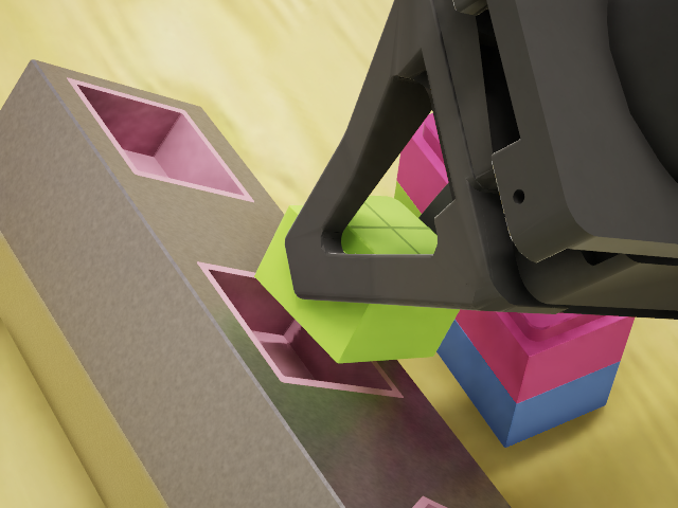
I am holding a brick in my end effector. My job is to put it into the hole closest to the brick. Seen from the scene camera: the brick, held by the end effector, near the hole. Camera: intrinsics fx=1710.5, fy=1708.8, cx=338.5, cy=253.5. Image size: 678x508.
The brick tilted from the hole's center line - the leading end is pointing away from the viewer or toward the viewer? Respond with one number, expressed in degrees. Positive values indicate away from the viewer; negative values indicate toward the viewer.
+3
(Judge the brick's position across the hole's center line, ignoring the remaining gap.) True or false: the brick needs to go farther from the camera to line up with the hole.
False
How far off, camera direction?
6.7 mm too far from the camera.
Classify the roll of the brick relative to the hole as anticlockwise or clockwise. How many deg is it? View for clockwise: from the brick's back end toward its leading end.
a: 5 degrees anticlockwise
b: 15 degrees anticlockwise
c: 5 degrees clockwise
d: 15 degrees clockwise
a
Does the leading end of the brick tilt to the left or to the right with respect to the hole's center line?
right
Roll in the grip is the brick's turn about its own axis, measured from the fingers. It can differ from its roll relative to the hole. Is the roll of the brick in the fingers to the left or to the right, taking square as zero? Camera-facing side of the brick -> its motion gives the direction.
right
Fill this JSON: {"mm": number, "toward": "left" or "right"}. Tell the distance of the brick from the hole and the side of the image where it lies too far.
{"mm": 6.1, "toward": "right"}
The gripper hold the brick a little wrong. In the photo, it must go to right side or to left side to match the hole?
Left side
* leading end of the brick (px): (344, 316)
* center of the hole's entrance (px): (300, 330)
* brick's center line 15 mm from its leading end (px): (373, 262)
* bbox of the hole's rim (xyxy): [207, 268, 393, 390]
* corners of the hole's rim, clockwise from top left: (207, 268), (316, 289), (393, 390), (283, 376)
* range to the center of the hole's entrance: 38.0 cm
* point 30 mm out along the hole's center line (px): (375, 226)
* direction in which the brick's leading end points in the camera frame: [-0.42, 0.81, 0.40]
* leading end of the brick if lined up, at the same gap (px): (315, 309)
